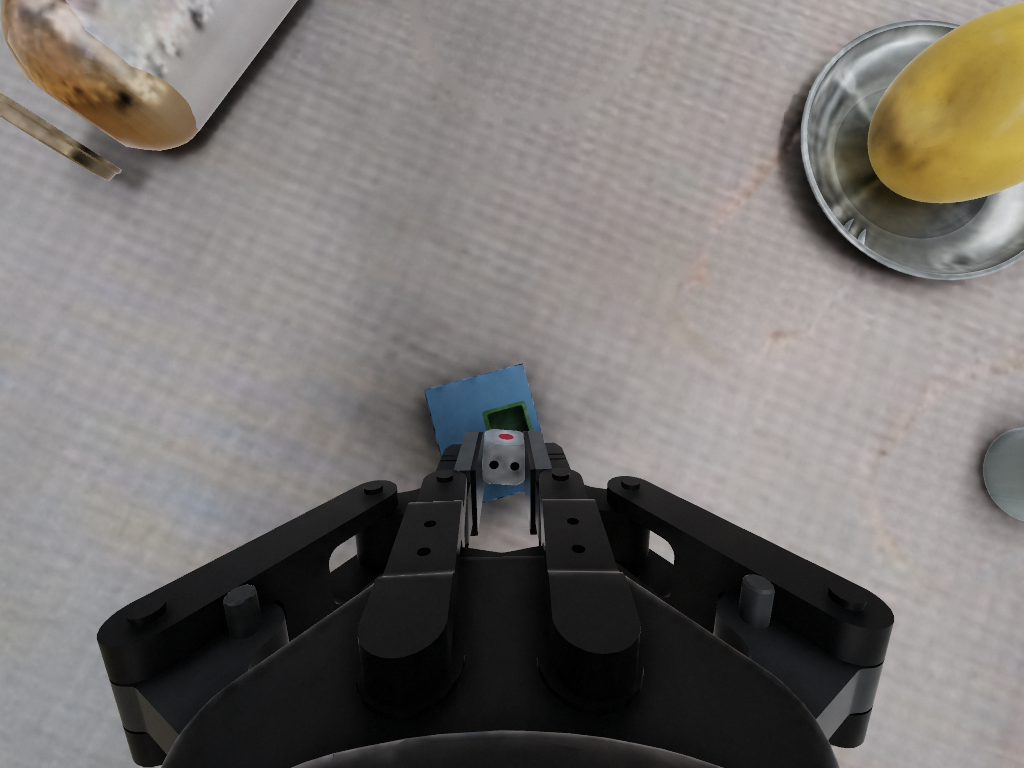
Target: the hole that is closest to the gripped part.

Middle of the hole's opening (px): [509, 427]
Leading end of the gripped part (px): [503, 448]
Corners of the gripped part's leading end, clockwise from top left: [485, 427], [526, 430], [521, 468], [481, 465]
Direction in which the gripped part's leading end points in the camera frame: [-0.03, -0.26, 0.96]
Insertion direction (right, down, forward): [-0.02, 0.08, 1.00]
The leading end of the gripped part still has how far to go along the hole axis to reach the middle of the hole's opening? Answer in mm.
Hard to tell when looking along the axis: roughly 9 to 28 mm. A side view would settle it.
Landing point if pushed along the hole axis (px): [504, 444]
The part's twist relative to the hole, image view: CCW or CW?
CW
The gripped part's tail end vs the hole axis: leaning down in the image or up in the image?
Down
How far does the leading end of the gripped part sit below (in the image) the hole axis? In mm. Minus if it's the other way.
7.7
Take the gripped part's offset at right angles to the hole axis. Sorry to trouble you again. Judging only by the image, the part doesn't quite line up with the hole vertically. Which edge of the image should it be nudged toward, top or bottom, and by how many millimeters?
Top, 7.7 mm
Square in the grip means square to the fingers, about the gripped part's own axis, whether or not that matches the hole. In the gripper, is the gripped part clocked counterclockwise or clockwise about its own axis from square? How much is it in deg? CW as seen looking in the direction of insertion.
6° clockwise
